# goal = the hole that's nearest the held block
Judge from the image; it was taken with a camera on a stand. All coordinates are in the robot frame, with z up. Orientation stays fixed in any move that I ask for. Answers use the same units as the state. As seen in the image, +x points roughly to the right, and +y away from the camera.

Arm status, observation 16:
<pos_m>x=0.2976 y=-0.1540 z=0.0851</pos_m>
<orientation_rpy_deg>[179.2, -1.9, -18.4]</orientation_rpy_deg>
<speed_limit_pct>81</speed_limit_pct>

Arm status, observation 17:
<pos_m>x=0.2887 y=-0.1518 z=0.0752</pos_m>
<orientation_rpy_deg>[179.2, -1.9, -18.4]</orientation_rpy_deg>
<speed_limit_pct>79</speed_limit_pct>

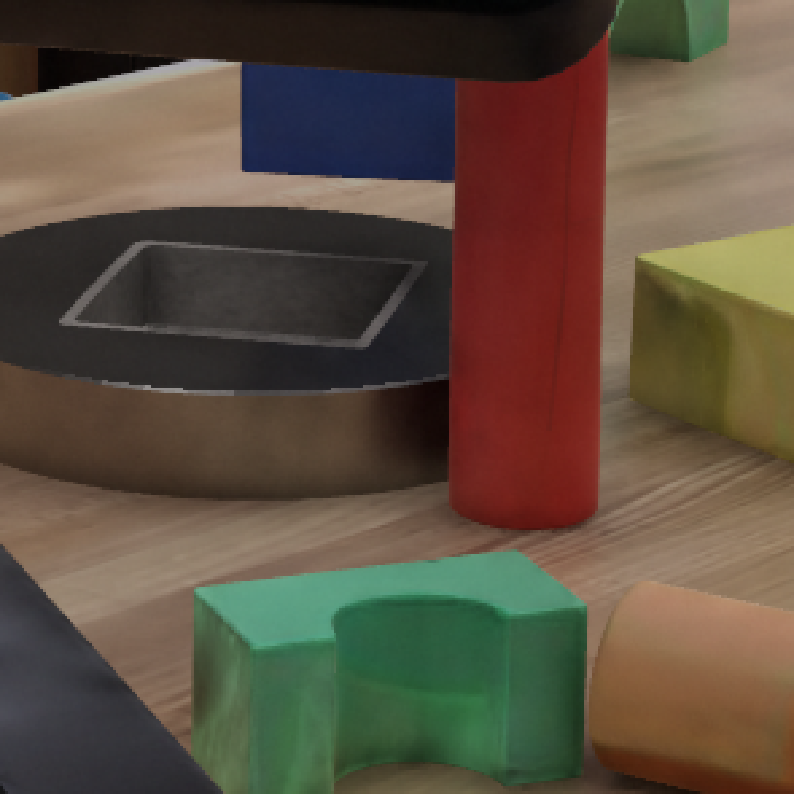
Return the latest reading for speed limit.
79%
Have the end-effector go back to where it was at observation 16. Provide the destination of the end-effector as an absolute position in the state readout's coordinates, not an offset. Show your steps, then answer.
Now at x=0.2887 y=-0.1518 z=0.0752
Move by x=0.0089 y=-0.0022 z=0.0099
x: 0.2887 + 0.0089 = 0.2976
y: -0.1518 - 0.0022 = -0.1540
z: 0.0752 + 0.0099 = 0.0851
Final answer: x=0.2976 y=-0.1540 z=0.0851
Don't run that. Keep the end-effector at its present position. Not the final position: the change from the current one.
x=0.0000 y=0.0000 z=0.0000
